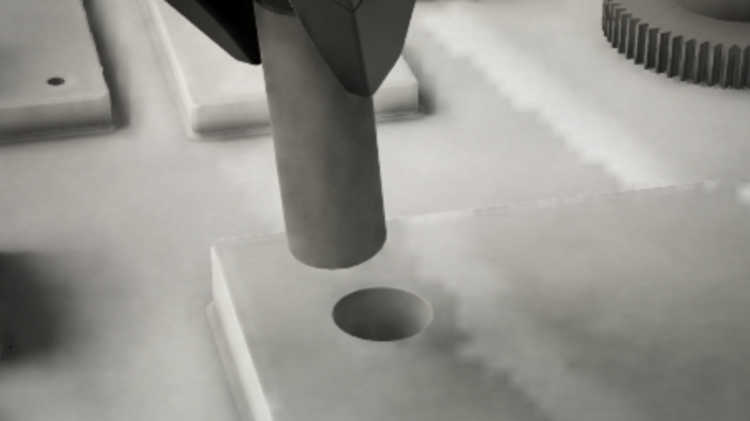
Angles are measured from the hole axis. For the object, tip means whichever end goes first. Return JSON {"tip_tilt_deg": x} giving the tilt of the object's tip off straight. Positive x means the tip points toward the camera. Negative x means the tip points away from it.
{"tip_tilt_deg": -9}
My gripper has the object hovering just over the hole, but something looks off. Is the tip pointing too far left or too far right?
Too far right.
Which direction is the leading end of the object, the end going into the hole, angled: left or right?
right
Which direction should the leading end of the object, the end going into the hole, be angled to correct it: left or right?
left
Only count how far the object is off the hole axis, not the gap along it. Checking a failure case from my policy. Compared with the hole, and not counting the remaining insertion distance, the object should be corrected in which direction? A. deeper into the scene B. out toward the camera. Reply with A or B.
A
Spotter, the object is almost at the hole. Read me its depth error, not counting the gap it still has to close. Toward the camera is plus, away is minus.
+7.7 mm
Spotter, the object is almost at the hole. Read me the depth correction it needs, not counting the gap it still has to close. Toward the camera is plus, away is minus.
-7.7 mm
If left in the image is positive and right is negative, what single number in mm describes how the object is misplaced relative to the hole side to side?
+7.5 mm
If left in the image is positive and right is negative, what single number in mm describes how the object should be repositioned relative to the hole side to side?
-7.5 mm
